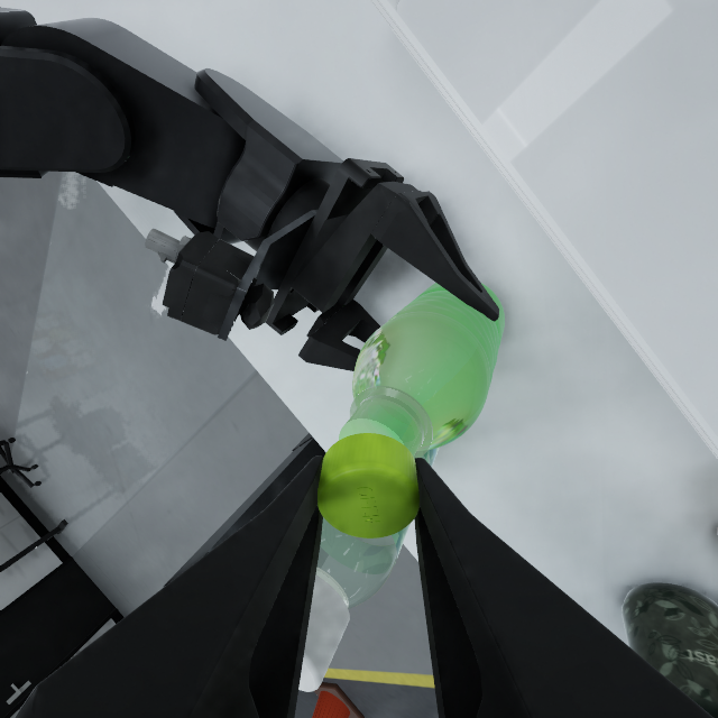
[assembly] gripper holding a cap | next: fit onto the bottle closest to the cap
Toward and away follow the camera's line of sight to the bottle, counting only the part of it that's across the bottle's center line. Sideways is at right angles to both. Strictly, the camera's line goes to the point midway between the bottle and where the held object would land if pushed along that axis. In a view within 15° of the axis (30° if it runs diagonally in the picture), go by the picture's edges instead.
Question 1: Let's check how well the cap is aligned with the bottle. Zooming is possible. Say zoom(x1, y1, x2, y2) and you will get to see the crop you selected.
zoom(290, 380, 460, 550)
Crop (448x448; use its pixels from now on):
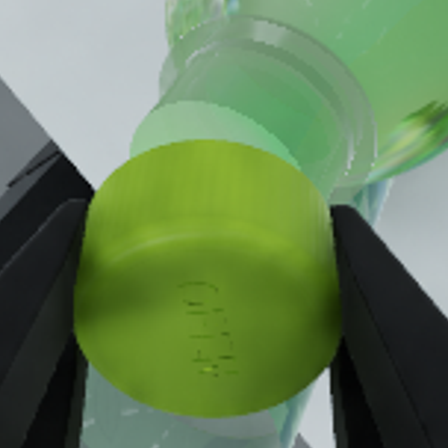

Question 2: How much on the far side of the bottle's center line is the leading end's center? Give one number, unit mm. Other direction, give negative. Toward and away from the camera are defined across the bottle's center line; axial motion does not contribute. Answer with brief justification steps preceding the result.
Leading end at [208, 238], bottle at [217, 189]
Gap along the axis ≈ 6.0 mm
Pushed straight on, it lands at [227, 207]
Its miss has a component of 9.3 px to the far side
Scale that way ≈ 5.61 px/mm
Offset = 9.3 / 5.61 = 1.7 mm
Answer: +1.7

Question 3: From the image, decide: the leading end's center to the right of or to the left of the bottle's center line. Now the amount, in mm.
Right, 2.3 mm

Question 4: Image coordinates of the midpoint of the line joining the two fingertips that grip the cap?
[208, 242]

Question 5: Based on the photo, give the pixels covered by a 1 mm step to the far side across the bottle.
5.7

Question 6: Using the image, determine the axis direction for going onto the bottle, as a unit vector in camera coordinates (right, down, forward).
[0.43, -0.39, 0.82]

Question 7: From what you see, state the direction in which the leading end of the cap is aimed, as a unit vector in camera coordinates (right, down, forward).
[0.05, -0.44, 0.89]

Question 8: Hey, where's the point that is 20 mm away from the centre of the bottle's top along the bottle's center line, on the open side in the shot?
[144, 303]

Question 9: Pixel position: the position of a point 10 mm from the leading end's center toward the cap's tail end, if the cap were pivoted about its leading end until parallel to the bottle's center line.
[173, 298]
